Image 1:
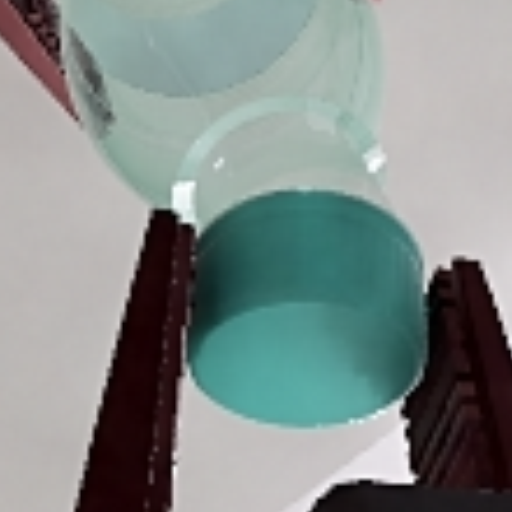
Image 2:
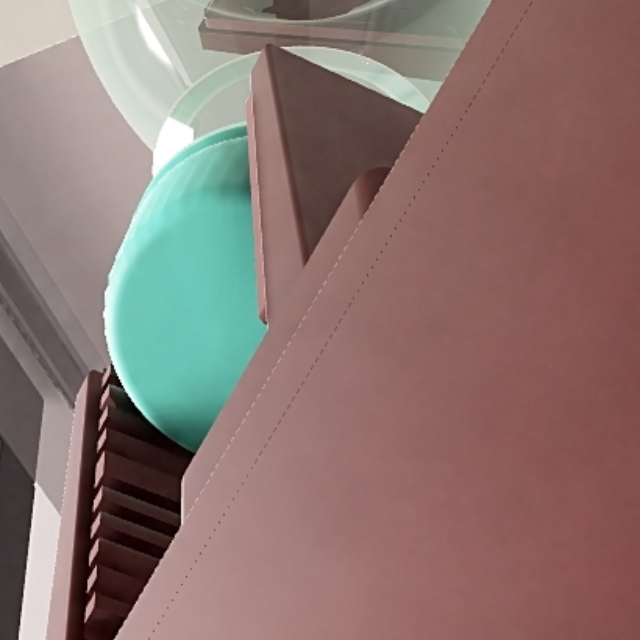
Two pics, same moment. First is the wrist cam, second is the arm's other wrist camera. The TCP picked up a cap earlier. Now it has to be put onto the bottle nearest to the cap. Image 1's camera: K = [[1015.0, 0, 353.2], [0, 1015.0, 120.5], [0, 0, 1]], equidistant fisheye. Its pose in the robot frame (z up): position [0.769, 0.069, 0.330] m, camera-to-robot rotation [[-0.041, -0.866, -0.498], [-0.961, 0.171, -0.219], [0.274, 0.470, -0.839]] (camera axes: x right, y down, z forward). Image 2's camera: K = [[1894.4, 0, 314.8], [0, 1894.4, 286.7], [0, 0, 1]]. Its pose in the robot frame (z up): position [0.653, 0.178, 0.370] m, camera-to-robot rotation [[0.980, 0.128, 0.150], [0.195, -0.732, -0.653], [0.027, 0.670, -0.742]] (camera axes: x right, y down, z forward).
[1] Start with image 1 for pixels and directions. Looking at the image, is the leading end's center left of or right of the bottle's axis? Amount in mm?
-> left, 1.0 mm

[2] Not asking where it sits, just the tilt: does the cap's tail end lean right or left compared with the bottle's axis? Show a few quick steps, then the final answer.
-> Leading end at [306, 270]
10 mm back along its center line: [305, 326]
If it were straight, that would be at [323, 314]
The difference has a component of 21.3 px left
At about 7.4 px/mm, that's 21.3 / 7.4 = 2.9 mm
Its tail end leans asin(2.9 / 10) = 17° that way, so its leading end points right
Answer: left

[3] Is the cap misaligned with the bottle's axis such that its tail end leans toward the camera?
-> no

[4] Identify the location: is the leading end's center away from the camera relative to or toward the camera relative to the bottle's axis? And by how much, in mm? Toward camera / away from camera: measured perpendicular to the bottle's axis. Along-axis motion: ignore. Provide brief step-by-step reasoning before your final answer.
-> Image 1: leading end at [306, 270], bottle at [283, 196]
Image 2: leading end at [283, 265], bottle at [301, 177]
Let g be the gap along the axis, d the offset away from image 1's camera, and s the offset to the right in image 1
s ≈ -1.0 mm
In image 1 it looks 11.0 mm out along the axis: 0.57 g + 0.82 d = 11.0
In image 2 it looks -2.2 mm across the axis (right is positive): -1.0 d + 0.02 s = -2.2
Solving: g = 16.2 mm, d = 2.2 mm
Answer: away, 2.2 mm
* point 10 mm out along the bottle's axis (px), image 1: [298, 233]
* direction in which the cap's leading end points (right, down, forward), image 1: [-0.03, -0.66, 0.75]
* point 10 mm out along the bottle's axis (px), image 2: [303, 234]
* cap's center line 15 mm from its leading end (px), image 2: [263, 328]
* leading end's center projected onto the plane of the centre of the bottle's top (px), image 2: [281, 171]
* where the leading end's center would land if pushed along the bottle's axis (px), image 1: [281, 210]

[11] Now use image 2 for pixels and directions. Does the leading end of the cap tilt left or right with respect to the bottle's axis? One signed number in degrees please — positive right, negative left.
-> 8
